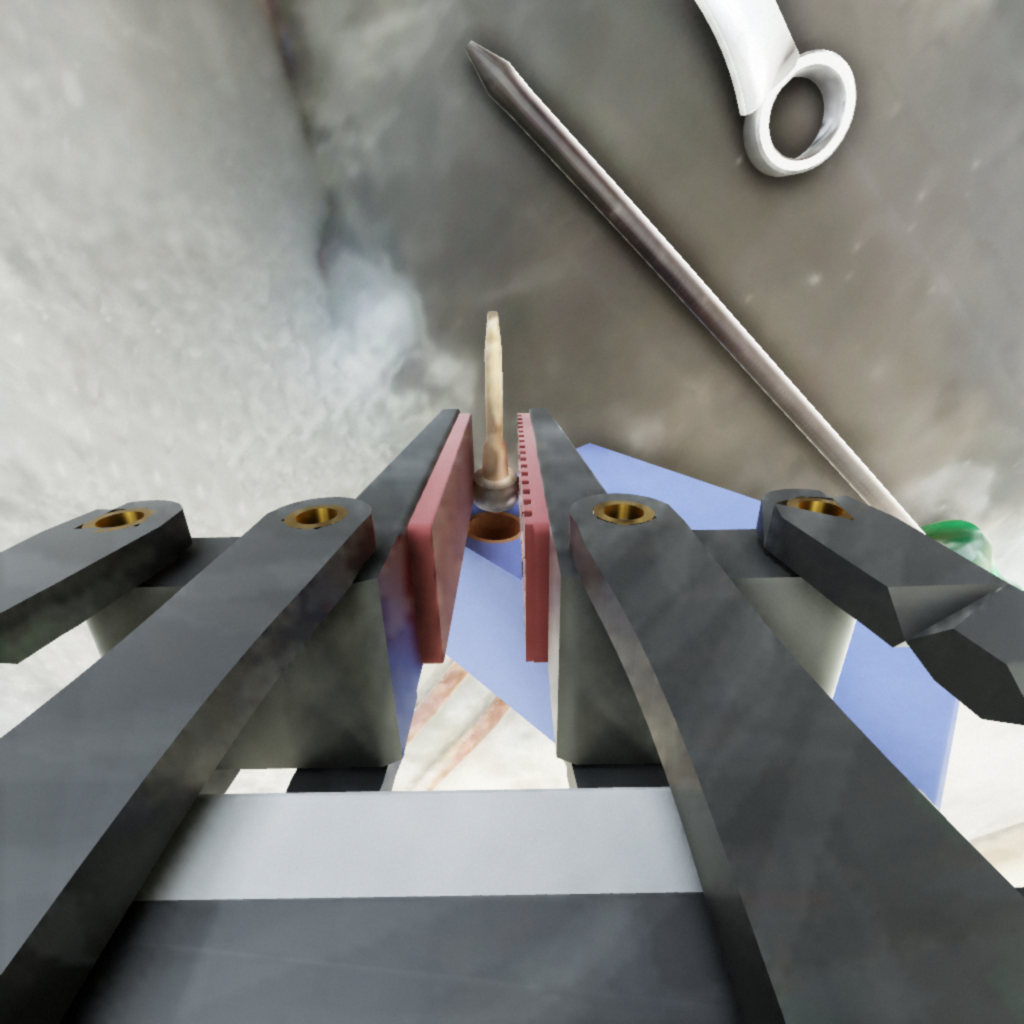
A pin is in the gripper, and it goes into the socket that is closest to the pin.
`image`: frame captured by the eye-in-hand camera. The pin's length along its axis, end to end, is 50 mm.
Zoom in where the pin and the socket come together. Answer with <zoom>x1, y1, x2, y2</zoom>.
<zoom>320, 300, 630, 610</zoom>
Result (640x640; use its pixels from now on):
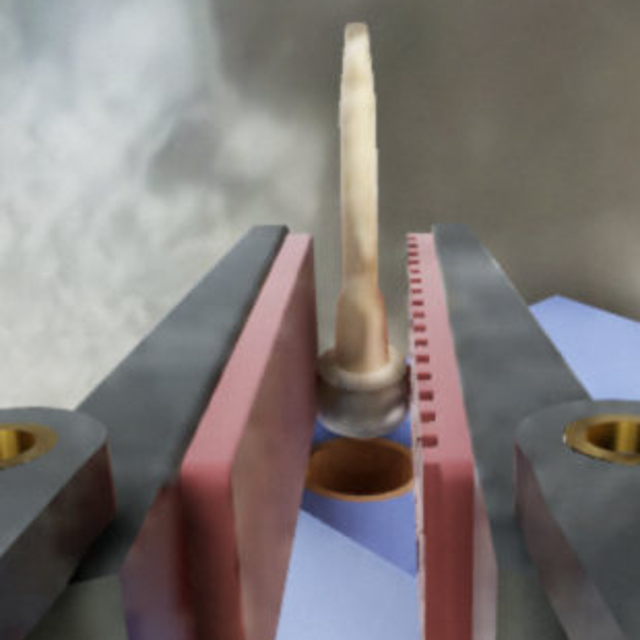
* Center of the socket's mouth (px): (360, 467)
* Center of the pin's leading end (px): (363, 422)
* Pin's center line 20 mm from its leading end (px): (360, 288)
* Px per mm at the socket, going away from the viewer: 4.1
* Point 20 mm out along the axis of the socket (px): (363, 320)
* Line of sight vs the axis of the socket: 59°
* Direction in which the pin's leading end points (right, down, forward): [-0.01, 0.76, 0.65]
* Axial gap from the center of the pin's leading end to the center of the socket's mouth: 3.9 mm
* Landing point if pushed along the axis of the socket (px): (362, 448)
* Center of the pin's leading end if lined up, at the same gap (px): (361, 441)

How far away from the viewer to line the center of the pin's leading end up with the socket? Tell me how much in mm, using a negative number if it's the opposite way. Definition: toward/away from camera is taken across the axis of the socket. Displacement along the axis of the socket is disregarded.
-4.9

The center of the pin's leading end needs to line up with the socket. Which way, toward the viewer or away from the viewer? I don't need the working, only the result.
Toward

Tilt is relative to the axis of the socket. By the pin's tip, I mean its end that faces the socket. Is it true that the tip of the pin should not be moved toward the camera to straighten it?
No

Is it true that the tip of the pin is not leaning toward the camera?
Yes

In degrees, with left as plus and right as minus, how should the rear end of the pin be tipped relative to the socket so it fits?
-2°

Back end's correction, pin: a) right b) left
a

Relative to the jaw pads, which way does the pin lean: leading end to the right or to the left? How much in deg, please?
1° left
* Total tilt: 11°
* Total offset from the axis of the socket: 4.9 mm
